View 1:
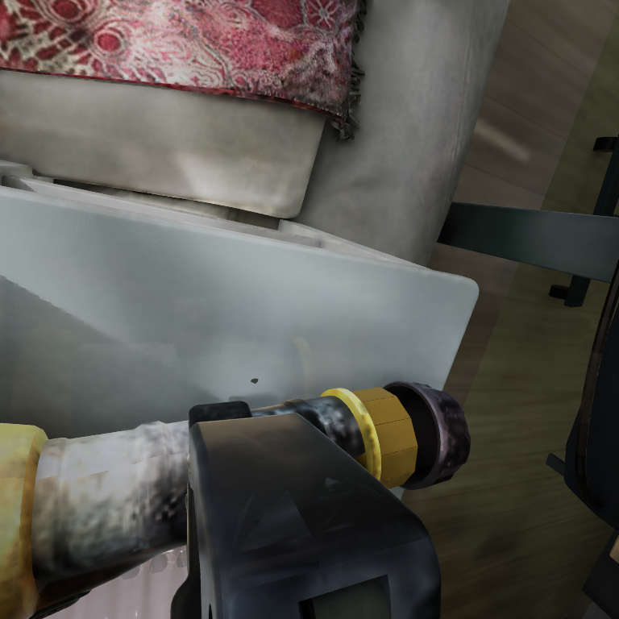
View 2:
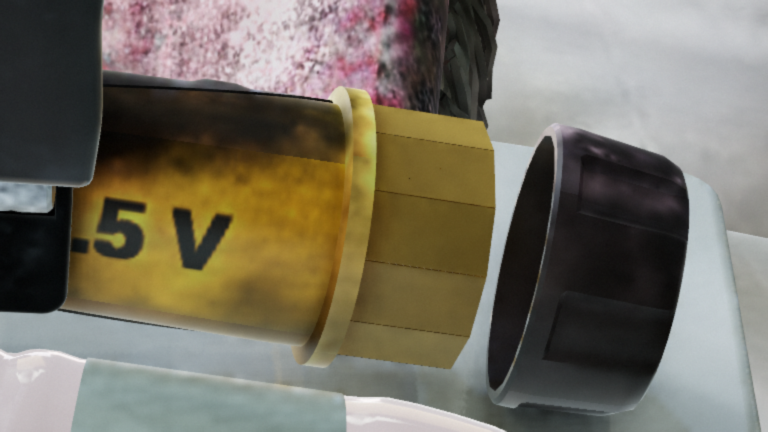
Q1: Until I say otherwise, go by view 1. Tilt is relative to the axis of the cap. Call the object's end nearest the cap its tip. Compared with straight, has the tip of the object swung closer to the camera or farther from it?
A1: closer
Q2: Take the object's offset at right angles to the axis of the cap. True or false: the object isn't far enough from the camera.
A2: True
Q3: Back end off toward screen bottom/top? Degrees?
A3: Toward screen bottom, 7°
